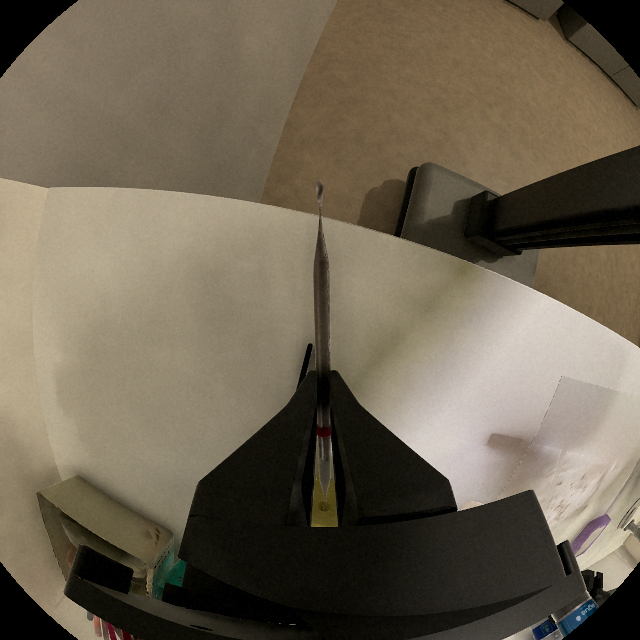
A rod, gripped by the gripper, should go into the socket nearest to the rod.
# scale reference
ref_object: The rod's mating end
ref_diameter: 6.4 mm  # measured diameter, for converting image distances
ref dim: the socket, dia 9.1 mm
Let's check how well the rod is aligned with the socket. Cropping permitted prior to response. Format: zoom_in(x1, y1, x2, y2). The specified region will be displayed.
zoom_in(290, 450, 390, 550)
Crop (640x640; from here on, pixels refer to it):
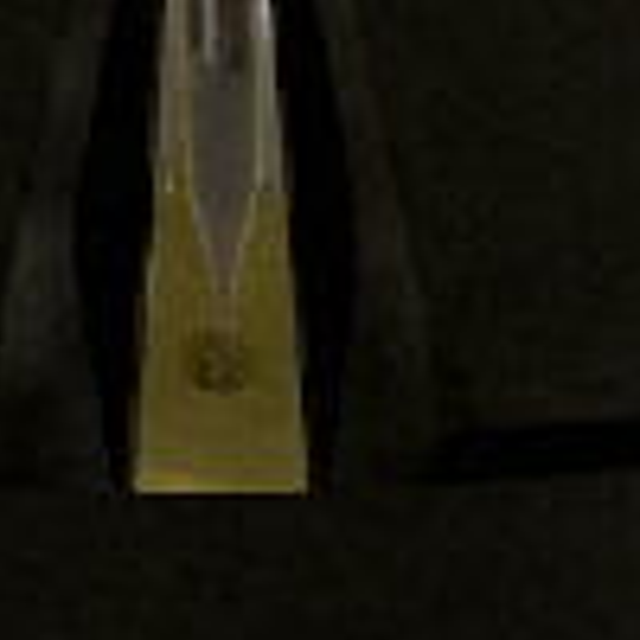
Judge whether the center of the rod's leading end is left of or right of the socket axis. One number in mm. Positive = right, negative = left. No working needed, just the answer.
1.7
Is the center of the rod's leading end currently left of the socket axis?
No
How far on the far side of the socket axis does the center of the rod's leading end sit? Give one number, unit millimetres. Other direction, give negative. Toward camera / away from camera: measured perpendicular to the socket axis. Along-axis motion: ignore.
-5.9
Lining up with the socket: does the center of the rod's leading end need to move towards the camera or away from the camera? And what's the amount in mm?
Away, 5.9 mm
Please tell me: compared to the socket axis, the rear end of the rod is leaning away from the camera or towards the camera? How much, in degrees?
Towards, 11 deg
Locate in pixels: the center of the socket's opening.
[217, 361]
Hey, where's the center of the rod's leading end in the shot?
[226, 386]
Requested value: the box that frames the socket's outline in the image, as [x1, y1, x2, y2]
[174, 330, 261, 393]
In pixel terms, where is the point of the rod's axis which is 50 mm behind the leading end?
[220, 53]
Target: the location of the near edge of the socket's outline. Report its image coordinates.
[205, 389]
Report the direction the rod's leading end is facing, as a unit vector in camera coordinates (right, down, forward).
[0.02, 0.96, 0.29]
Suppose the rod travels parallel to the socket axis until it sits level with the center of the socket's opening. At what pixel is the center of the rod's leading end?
[218, 404]
